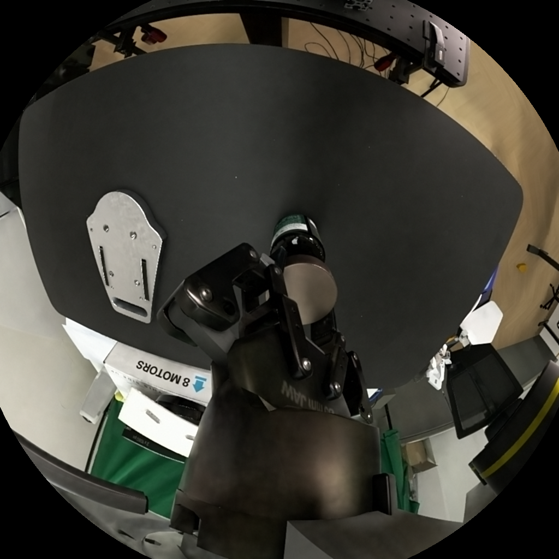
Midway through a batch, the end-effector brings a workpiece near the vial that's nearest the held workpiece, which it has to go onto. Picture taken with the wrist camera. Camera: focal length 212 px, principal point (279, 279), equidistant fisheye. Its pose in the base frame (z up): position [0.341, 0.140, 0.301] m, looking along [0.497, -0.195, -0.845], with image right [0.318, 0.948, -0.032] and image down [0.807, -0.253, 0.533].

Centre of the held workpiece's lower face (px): (300, 285)
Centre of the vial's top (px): (298, 270)
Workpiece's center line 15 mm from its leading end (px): (301, 294)
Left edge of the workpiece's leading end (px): (267, 288)
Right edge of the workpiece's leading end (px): (332, 282)
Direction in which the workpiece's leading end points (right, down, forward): [0.03, -0.45, 0.89]
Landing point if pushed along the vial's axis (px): (297, 261)
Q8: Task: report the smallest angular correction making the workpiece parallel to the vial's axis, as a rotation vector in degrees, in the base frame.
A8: [2, 5, 0]
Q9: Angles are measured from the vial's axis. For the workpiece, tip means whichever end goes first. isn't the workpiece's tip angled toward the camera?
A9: no
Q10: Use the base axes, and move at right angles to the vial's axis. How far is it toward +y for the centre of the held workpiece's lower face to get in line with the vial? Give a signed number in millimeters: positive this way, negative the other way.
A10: -2
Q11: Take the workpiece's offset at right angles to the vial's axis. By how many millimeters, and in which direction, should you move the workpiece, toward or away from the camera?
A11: 11 mm away from the camera
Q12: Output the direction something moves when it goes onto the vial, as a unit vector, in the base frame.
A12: [0.00, 0.00, -1.00]
